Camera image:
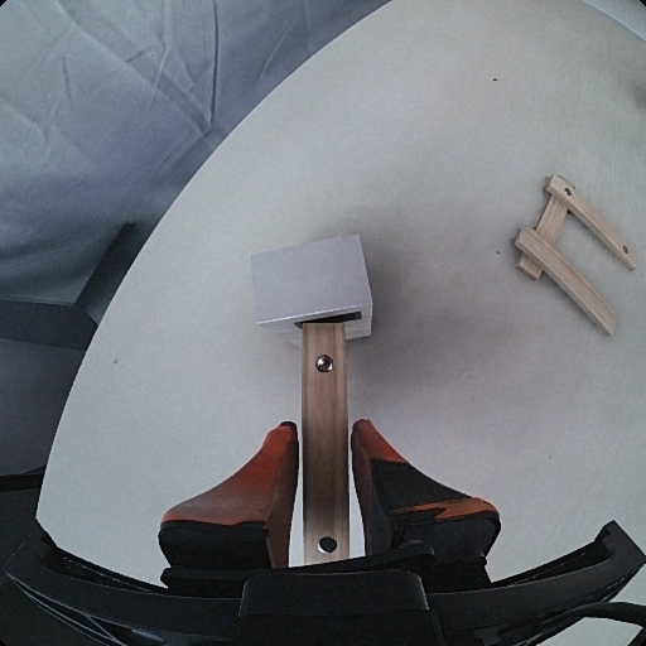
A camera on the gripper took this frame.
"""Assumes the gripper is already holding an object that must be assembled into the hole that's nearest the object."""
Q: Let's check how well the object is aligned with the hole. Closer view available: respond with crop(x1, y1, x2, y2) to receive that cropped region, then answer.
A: crop(250, 310, 460, 520)
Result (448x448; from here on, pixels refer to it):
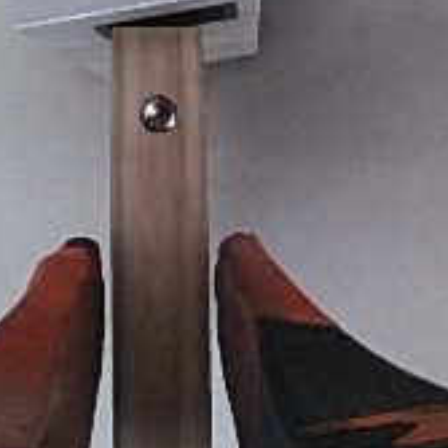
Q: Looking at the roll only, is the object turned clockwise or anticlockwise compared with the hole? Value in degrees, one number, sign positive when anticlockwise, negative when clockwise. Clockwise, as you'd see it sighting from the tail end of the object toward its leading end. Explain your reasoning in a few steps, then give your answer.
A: Across its leading end, its midline runs from (112, 32) to (199, 32)
Matched to the hole, that would run from (113, 35) to (199, 29)
So it's rolled about 11° clockwise
Answer: -11
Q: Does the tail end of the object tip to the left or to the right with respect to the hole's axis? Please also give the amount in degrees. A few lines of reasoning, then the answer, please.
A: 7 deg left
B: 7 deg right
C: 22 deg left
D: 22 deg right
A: Leading end at (156, 32)
50 mm back along its center line: (160, 282)
If it were straight, that would be at (191, 276)
The difference has a component of 30.8 px to the left
At about 5.16 px/mm, that's 30.8 / 5.16 = 6.0 mm
Its tail end leans asin(6.0 / 50) = 7° that way, so its leading end points to the right
Answer: A
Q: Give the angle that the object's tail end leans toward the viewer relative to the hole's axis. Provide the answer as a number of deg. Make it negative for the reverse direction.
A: 9
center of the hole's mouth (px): (168, 21)
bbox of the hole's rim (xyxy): [104, 4, 226, 37]
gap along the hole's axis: 1.8 mm
